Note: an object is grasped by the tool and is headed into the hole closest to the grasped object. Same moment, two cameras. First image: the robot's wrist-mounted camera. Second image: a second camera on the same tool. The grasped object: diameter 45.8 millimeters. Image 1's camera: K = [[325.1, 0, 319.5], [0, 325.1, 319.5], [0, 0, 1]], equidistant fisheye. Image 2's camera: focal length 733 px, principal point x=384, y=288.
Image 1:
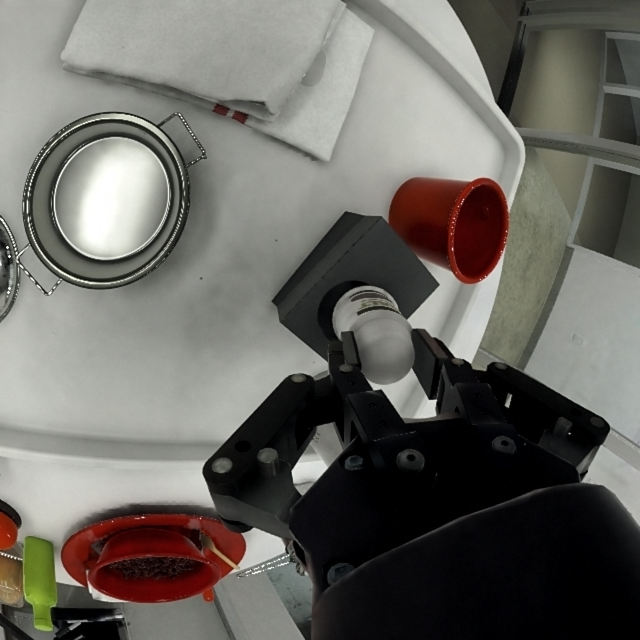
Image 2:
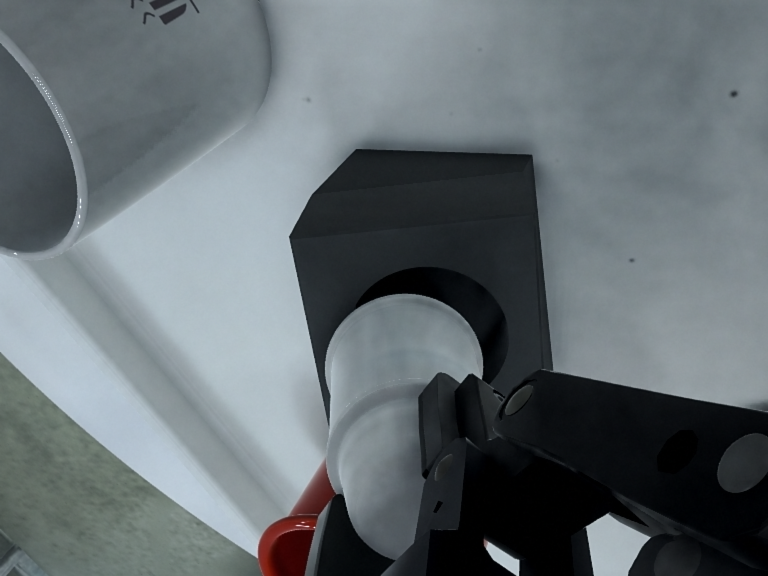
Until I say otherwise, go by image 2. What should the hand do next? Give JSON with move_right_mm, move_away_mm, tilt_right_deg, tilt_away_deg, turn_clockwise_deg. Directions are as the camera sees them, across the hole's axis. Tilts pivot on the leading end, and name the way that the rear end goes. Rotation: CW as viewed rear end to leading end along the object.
{"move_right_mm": 6.2, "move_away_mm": -6.2, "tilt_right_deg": -5, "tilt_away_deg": 7, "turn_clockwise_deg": 0}
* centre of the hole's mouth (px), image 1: x=351, y=314
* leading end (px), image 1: x=366, y=318
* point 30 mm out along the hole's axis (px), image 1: x=364, y=329
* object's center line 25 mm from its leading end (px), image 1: x=372, y=331
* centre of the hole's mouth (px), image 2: x=427, y=340
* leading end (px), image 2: x=403, y=366
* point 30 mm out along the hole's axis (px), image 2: x=424, y=398
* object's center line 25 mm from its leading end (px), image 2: x=407, y=408
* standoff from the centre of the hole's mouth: 5.7 mm
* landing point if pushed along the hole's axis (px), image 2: x=405, y=356
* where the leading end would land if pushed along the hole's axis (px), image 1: x=363, y=316

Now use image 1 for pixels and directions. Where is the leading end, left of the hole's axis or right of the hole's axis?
right

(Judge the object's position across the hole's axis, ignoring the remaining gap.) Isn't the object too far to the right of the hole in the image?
Yes

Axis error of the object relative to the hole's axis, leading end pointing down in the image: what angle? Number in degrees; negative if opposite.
1

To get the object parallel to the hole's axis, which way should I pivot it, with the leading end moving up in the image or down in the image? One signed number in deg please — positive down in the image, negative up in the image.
-1
